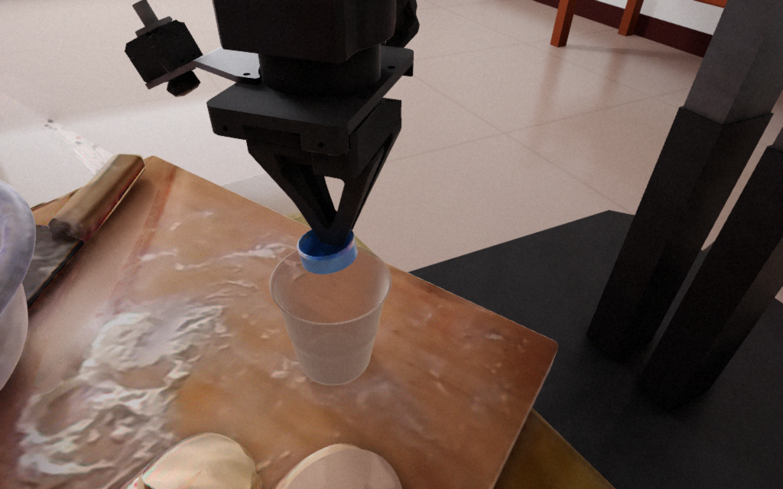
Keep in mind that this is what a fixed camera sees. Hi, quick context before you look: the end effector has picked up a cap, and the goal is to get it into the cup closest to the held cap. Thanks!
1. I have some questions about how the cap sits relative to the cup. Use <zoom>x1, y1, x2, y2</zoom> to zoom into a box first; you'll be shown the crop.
<zoom>190, 190, 430, 430</zoom>
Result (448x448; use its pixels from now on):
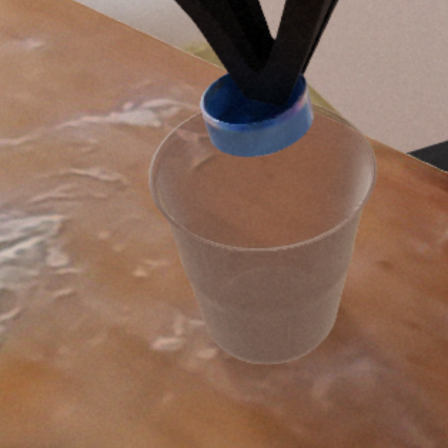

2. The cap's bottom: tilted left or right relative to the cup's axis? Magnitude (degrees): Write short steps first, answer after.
Bottom at (261, 125)
10 mm back along its center line: (255, 99)
If it were straight, that would be at (260, 100)
The difference has a component of 5.4 px left
At about 3.25 px/mm, that's 5.4 / 3.25 = 1.7 mm
Its upper end leans asin(1.7 / 10) = 10° that way, so its bottom points right
So: Right, 10 deg

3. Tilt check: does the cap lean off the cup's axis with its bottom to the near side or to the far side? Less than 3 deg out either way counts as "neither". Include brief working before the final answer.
If it were straight, the cap would be seen about 50° from end-on
It's seen about 55° from end-on
Its upper end leans 55 - 50 = 5° to the far side, so its bottom points to the near side
So: Near side
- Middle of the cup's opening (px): (264, 166)
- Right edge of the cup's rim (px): (373, 159)
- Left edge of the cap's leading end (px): (209, 135)
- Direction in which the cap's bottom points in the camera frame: [0.14, 0.81, 0.58]
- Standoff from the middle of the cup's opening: 17.9 mm
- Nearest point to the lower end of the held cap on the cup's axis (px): (262, 124)
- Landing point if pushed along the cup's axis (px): (264, 167)
